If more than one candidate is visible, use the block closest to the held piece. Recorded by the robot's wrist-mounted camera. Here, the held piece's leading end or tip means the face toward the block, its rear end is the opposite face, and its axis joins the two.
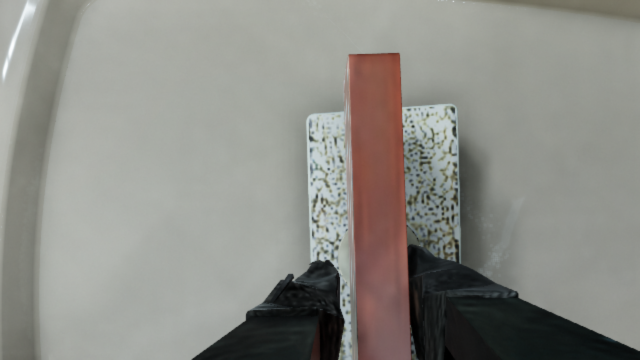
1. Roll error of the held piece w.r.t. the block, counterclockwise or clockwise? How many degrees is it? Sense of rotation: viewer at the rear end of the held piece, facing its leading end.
1° counterclockwise

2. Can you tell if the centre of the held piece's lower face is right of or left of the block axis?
Left

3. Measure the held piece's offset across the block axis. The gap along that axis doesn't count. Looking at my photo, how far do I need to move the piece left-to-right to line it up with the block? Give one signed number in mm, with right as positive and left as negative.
+4.7 mm

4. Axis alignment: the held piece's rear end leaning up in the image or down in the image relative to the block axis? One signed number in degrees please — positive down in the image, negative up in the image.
0

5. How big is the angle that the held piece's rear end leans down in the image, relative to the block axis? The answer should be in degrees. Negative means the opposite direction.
0
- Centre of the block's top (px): (384, 252)
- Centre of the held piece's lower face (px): (370, 252)
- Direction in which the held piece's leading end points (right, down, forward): [0.00, 0.08, 1.00]
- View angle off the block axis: 6°

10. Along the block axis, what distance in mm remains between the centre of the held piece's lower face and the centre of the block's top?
Can't tell exactly when looking along the axis: probably 14 to 32 mm. A side view would settle it.
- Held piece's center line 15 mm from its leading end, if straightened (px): (376, 253)
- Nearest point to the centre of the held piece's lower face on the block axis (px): (392, 253)
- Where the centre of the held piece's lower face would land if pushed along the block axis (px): (365, 251)
